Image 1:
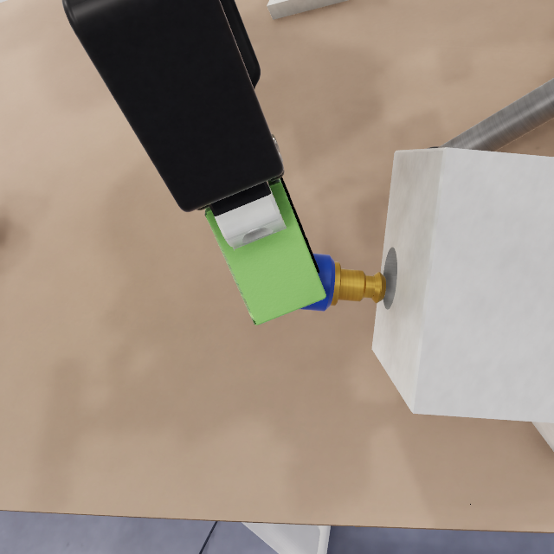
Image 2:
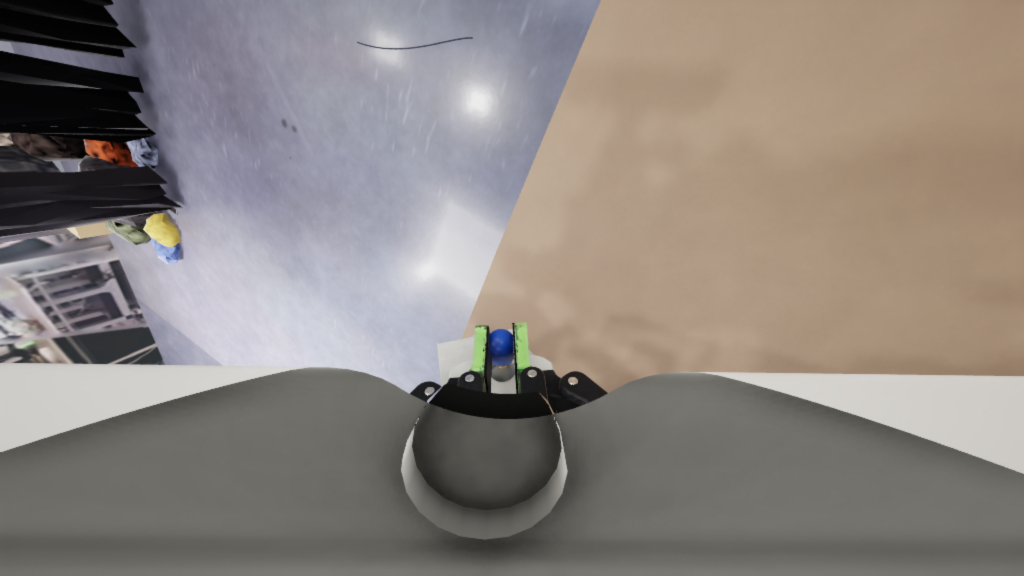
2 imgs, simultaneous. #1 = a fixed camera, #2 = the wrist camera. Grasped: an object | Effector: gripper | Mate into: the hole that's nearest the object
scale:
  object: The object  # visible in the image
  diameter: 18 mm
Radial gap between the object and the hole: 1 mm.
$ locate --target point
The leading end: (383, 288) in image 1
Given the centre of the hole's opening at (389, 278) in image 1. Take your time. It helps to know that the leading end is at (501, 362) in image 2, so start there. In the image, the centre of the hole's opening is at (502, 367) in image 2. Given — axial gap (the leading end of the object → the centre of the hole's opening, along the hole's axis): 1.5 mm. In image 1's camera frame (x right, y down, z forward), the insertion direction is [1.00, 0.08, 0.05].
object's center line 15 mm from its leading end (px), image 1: (337, 283)
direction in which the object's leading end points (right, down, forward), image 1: [0.99, 0.09, 0.08]
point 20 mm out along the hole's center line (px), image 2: (502, 357)
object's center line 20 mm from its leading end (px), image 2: (501, 352)
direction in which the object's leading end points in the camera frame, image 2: [-0.01, 0.54, 0.84]
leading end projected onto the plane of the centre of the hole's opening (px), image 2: (501, 363)
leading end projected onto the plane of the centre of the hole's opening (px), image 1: (388, 288)
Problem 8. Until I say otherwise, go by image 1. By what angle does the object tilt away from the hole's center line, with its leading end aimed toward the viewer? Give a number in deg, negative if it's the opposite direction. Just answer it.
-1.4
